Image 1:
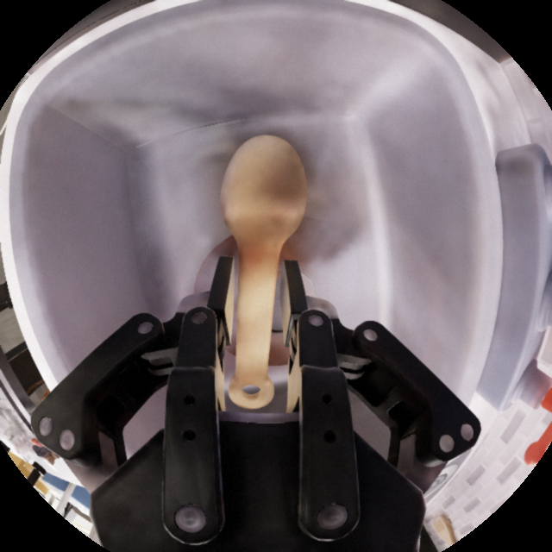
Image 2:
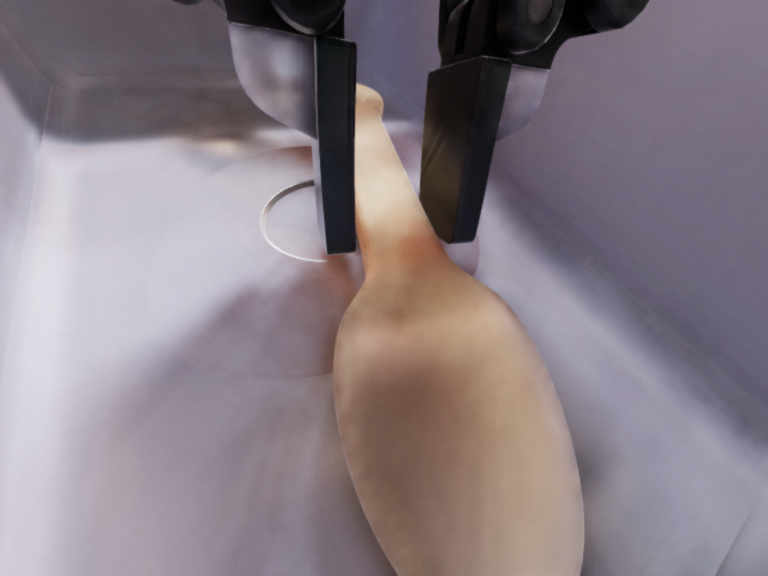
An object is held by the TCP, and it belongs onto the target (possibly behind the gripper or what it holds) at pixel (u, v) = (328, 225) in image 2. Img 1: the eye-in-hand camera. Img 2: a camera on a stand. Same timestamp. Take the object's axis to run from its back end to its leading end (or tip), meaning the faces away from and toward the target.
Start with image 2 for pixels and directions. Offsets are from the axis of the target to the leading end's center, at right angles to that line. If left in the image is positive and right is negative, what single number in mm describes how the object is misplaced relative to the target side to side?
-18.6 mm

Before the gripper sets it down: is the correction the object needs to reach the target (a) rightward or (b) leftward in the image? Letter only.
b

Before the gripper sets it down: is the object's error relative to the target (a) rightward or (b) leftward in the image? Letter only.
a
